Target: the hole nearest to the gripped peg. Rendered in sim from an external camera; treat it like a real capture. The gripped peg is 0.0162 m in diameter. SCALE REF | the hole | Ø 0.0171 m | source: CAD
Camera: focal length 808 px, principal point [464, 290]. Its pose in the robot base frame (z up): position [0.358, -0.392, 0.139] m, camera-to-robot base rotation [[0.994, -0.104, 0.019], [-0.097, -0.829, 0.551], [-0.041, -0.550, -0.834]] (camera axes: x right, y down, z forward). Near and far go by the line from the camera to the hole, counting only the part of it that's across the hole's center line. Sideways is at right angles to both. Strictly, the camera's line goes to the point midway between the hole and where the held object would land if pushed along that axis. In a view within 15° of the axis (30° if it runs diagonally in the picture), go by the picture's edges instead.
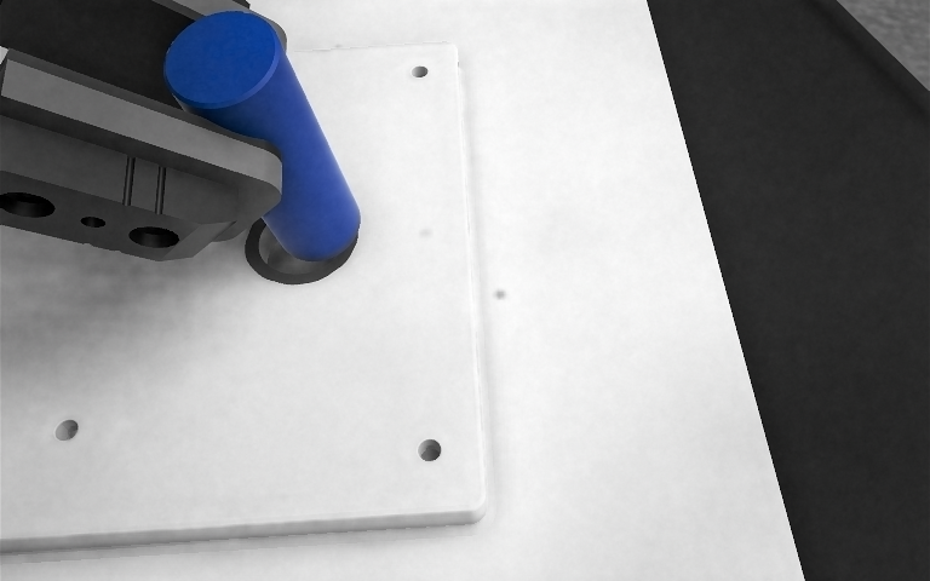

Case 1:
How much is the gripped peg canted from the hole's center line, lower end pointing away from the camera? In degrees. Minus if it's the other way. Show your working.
If it were straight, the gripped peg would be seen about 40° from end-on
It's seen about 32° from end-on
Its tail end leans 40 - 32 = 8° towards the camera, so its lower end points away from the camera
Answer: +8
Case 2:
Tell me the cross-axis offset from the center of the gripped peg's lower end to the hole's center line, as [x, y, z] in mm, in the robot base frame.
[-4.2, 0.3, 0.0]
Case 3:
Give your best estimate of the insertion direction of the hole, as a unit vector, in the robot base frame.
[0.00, 0.00, -1.00]
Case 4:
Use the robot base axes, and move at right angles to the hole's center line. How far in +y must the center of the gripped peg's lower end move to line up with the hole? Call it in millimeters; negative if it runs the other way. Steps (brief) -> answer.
Move right ≈ -4.0 mm, along [0.97, 0.25, 0.00]
Move away from the camera ≈ 1.3 mm, along [-0.25, 0.97, 0.00]
y: -4.0 × 0.25 + 1.3 × 0.97 = 0.3 mm
Answer: +0.3
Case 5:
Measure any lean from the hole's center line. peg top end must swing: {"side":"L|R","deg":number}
{"side":"R","deg":7}
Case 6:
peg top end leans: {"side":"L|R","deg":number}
{"side":"L","deg":7}
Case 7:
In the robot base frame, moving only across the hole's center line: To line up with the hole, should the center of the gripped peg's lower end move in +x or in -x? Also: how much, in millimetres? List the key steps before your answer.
Move right ≈ -4.0 mm, along [0.97, 0.25, 0.00]
Move away from the camera ≈ 1.3 mm, along [-0.25, 0.97, 0.00]
x: -4.0 × 0.97 + 1.3 × -0.25 = -4.2 mm
Answer: -x, 4.2 mm
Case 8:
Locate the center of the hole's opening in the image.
[301, 238]
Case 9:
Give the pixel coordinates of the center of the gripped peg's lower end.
[319, 223]
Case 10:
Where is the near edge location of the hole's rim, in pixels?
[312, 272]
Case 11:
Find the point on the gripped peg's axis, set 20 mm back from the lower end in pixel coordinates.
[286, 168]
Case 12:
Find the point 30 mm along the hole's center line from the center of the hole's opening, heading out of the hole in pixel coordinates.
[263, 126]
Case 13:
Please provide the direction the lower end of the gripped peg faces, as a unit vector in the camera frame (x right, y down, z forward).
[0.11, 0.38, 0.92]
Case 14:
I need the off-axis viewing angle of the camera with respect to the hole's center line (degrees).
39°
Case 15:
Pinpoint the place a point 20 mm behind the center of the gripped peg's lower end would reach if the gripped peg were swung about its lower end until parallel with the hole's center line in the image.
[296, 150]
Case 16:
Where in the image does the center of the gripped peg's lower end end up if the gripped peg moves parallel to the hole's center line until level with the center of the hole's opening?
[323, 237]
